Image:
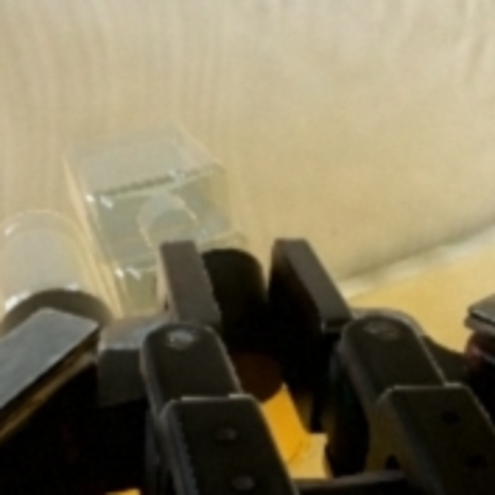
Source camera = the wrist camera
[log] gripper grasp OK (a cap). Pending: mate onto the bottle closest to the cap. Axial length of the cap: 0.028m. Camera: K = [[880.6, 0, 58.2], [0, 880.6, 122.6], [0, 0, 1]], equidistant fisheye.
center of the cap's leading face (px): (219, 281)
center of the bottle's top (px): (174, 234)
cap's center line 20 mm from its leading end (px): (232, 354)
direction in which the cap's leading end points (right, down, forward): [0.00, -0.58, 0.81]
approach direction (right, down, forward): [-0.12, -0.24, 0.96]
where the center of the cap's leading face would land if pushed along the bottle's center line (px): (191, 241)
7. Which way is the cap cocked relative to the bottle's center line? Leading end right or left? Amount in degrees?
right, 6°
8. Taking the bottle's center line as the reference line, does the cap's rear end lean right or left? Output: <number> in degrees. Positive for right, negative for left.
-6
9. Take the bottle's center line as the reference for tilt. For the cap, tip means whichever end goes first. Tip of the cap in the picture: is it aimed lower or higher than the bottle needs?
higher
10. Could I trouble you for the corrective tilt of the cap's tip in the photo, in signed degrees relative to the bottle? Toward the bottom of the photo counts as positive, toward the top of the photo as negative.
+22°
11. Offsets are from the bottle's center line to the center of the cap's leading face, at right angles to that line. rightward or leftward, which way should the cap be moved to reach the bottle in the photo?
leftward
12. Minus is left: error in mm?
4.2 mm
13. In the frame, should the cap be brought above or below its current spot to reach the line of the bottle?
Above
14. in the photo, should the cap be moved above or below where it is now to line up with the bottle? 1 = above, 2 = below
1
